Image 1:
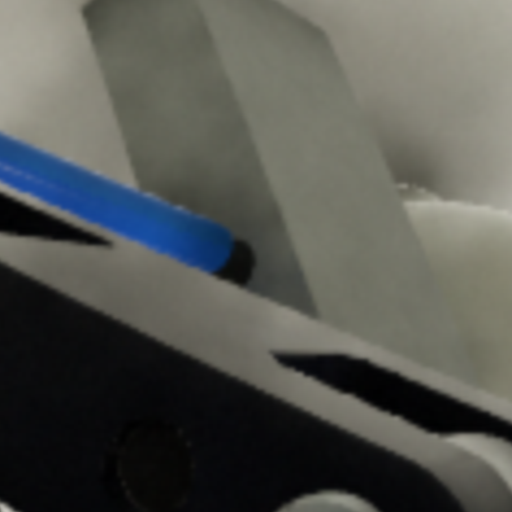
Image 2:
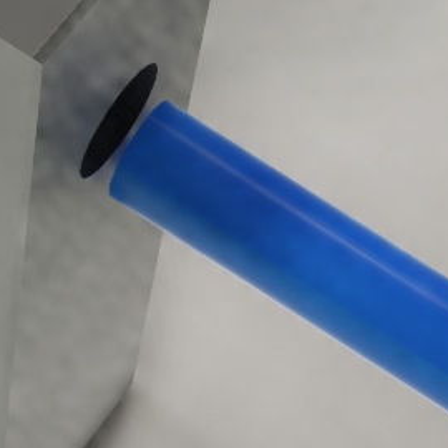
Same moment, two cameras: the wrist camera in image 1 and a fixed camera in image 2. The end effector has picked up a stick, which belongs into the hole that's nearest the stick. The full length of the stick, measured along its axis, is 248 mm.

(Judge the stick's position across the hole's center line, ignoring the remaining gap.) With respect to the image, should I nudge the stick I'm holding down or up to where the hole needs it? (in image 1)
down
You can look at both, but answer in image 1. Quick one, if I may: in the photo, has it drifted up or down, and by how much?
Up, 1.8 mm
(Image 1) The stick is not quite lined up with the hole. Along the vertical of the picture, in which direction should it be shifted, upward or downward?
Downward
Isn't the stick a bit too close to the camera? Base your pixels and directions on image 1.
No
